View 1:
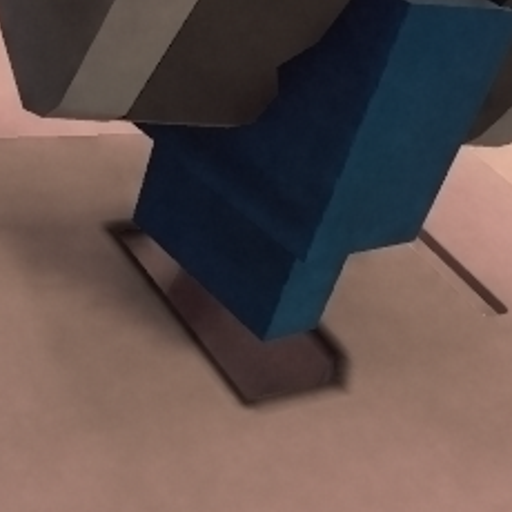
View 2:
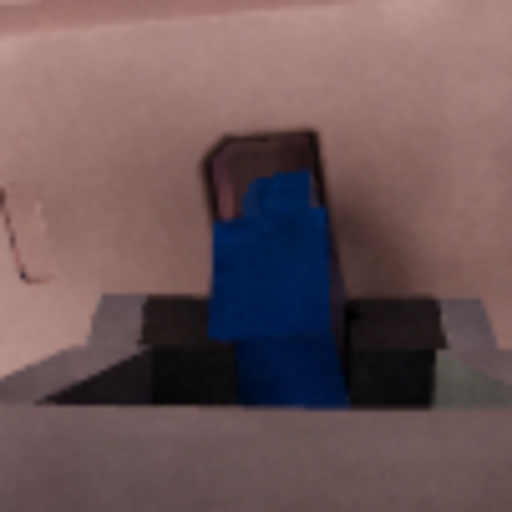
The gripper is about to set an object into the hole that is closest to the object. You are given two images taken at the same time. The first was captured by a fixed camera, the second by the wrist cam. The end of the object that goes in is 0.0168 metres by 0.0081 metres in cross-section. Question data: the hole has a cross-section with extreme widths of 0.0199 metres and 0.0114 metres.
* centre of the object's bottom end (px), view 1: (229, 270)
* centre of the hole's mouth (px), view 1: (233, 299)
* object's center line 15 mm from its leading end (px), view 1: (295, 96)
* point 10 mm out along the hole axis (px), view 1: (280, 202)
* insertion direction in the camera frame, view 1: [-0.32, 0.74, 0.59]
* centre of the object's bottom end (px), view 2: (288, 229)
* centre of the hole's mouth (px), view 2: (269, 213)
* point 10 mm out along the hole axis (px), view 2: (268, 267)
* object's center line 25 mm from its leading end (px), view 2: (290, 396)
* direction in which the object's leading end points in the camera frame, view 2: [-0.04, -0.66, 0.75]
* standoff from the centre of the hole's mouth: 3.6 mm
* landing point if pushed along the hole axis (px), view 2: (288, 210)
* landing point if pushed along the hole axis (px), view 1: (213, 304)
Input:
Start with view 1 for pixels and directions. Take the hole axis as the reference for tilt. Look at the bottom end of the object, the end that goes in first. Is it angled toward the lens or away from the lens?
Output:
toward
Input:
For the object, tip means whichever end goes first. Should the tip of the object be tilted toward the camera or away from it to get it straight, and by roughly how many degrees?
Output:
Away from the camera, 4°
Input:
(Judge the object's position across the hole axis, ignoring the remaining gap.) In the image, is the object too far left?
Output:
Yes
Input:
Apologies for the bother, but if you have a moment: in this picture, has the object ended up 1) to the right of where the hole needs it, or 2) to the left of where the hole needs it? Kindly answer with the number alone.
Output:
2
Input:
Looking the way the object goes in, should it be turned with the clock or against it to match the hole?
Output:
With it
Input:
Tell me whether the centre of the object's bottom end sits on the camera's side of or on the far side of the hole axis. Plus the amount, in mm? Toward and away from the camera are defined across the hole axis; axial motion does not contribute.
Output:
camera's side, 1.8 mm
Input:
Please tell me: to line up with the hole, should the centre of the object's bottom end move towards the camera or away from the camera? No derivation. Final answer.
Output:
away
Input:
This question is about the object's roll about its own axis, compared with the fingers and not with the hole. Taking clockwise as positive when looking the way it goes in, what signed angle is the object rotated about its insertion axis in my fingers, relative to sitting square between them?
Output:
-11°
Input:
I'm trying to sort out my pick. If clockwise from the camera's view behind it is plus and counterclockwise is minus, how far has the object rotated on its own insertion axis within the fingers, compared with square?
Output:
-11°
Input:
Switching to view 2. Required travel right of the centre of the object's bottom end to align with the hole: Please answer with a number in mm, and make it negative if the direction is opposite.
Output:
-2.2
